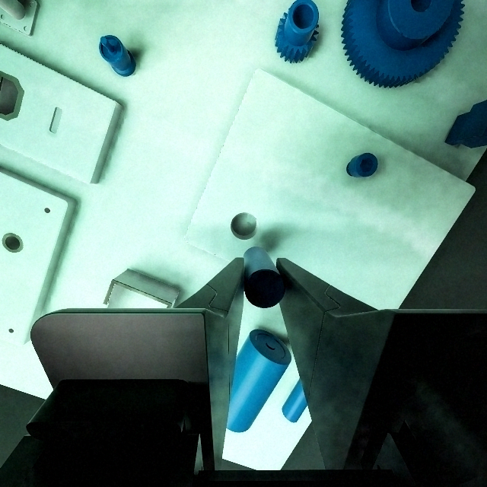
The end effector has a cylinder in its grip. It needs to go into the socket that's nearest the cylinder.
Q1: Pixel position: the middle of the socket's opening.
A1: [244, 226]
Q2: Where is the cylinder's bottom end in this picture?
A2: [255, 259]
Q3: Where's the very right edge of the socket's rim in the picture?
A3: [258, 226]
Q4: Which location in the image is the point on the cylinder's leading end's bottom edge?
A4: [255, 272]
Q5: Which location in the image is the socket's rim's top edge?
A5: [244, 212]
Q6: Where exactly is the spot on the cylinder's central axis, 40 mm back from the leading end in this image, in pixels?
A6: [262, 281]
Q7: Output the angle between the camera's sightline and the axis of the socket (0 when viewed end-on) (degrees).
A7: 8.4°
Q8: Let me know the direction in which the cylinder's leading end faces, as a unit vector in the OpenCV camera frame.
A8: [-0.02, -0.17, 0.99]
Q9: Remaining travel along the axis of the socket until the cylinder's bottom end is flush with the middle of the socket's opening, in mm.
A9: Can't tell exactly when looking along the axis: probably 0 to 16 mm. A side view would settle it.
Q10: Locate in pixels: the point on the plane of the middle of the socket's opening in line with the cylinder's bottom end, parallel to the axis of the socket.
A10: [254, 254]
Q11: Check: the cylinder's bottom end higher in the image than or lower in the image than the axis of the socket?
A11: lower
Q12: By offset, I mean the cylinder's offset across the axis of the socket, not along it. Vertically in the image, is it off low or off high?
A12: Low
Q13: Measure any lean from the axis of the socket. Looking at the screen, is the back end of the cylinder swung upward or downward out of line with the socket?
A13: upward
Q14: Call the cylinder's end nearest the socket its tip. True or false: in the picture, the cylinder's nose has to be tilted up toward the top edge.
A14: True
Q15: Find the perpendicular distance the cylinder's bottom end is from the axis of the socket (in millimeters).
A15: 19.3 mm
